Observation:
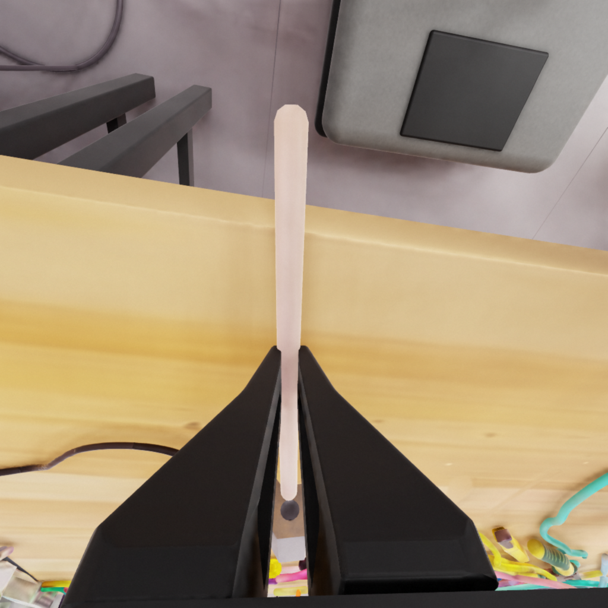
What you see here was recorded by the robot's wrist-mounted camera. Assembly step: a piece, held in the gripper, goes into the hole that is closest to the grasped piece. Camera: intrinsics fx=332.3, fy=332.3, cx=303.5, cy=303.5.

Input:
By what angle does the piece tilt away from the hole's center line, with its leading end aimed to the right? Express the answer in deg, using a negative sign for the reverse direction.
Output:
-1
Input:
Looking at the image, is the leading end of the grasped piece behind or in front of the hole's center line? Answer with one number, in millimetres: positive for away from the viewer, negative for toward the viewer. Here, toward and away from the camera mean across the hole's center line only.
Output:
2
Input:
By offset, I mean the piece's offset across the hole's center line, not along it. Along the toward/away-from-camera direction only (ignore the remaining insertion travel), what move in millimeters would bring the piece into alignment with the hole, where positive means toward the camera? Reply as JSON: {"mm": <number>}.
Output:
{"mm": 2}
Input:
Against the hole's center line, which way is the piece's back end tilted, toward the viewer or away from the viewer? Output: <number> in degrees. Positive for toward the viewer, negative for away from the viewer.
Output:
-7
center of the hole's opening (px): (289, 509)
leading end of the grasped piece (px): (288, 495)
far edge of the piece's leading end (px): (288, 488)
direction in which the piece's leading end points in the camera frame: [-0.03, 0.84, 0.54]
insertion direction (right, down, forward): [-0.02, 0.77, 0.64]
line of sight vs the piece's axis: 27 degrees
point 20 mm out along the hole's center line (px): (289, 493)
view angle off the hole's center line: 19 degrees
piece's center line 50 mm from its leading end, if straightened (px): (288, 443)
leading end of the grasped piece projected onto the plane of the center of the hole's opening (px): (289, 504)
